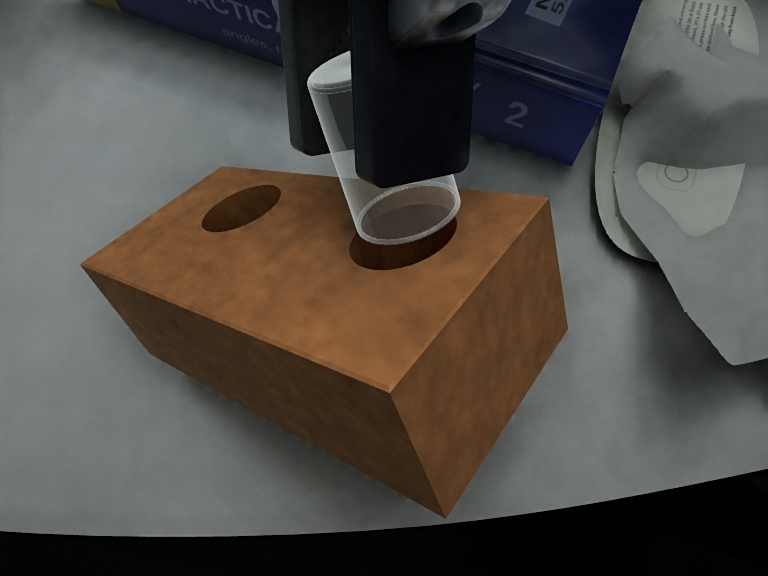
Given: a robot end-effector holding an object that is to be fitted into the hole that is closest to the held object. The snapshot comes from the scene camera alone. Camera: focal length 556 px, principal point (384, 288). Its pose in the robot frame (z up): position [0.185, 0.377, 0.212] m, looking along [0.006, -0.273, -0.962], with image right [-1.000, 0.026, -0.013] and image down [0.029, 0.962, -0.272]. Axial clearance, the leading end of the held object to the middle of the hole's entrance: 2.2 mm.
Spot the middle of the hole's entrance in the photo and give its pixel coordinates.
(401, 234)
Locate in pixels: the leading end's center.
(407, 213)
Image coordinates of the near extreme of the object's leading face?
(417, 240)
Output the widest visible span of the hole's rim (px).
112 px
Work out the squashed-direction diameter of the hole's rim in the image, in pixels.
58 px
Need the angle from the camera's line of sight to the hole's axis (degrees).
59°
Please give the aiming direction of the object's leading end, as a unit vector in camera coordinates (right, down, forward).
[0.29, 0.76, 0.59]
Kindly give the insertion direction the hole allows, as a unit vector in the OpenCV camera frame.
[0.30, 0.76, 0.58]
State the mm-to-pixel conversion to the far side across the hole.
2.3
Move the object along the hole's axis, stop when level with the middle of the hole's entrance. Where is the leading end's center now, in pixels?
(410, 221)
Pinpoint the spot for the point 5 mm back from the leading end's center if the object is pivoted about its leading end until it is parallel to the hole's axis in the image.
(401, 193)
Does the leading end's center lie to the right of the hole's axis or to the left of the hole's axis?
Right
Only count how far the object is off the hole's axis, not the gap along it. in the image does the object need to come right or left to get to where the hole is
left
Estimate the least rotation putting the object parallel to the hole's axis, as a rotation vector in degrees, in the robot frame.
[0, 0, 0]
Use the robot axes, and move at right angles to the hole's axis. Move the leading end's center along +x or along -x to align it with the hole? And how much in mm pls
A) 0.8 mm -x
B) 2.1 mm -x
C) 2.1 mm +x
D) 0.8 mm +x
C
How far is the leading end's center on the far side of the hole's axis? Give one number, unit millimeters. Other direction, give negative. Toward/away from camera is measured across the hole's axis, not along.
4.6
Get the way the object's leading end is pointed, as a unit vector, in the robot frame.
[-0.26, 0.58, -0.77]
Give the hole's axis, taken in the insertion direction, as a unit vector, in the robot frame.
[-0.27, 0.58, -0.77]
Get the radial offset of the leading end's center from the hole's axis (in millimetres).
5.4 mm
